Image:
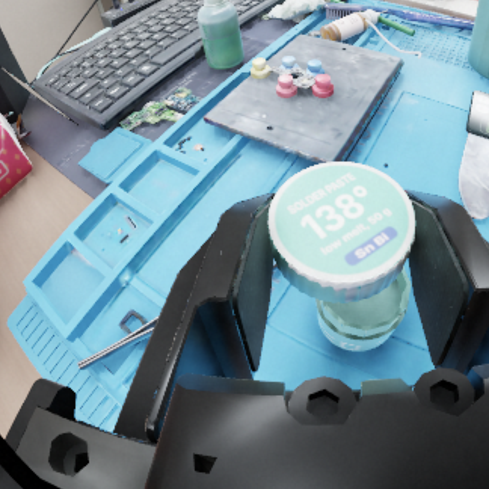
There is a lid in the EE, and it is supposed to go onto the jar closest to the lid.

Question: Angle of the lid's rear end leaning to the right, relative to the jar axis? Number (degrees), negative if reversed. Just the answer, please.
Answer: 0
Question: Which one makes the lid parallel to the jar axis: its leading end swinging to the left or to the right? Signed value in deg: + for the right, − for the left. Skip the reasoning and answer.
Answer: 0
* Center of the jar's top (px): (365, 285)
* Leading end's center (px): (340, 239)
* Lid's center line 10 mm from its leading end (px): (342, 219)
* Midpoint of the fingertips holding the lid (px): (338, 198)
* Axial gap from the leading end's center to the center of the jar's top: 29 mm
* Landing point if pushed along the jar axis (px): (336, 282)
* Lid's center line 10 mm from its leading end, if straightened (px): (341, 219)
